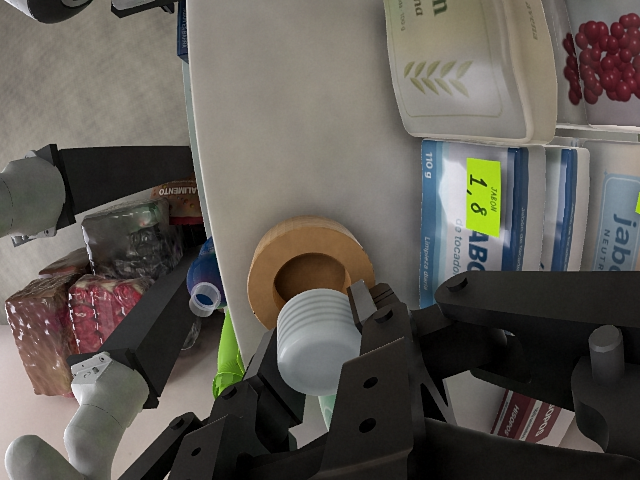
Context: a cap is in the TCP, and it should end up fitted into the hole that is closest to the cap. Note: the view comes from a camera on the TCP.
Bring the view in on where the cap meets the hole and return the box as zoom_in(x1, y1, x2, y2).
zoom_in(230, 230, 400, 400)
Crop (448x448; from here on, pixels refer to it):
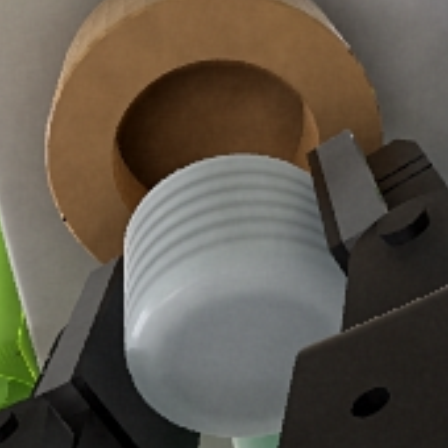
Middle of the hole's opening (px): (216, 159)
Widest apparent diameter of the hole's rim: 209 px
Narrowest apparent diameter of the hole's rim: 189 px
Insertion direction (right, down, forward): [-0.10, -0.28, 0.96]
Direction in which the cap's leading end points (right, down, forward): [-0.10, -0.36, 0.93]
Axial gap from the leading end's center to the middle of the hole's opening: 14.6 mm
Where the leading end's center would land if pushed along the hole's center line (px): (225, 200)
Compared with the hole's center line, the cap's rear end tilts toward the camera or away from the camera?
Away
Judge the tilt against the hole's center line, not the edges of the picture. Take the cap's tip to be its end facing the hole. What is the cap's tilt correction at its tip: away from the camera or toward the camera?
The tip needs 5° away from the camera.
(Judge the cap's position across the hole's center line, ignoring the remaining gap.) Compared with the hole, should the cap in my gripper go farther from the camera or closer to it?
It should go closer to the camera.
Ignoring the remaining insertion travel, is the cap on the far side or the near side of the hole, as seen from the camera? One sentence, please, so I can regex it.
It is on the far side.
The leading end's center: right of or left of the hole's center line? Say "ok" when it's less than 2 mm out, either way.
ok
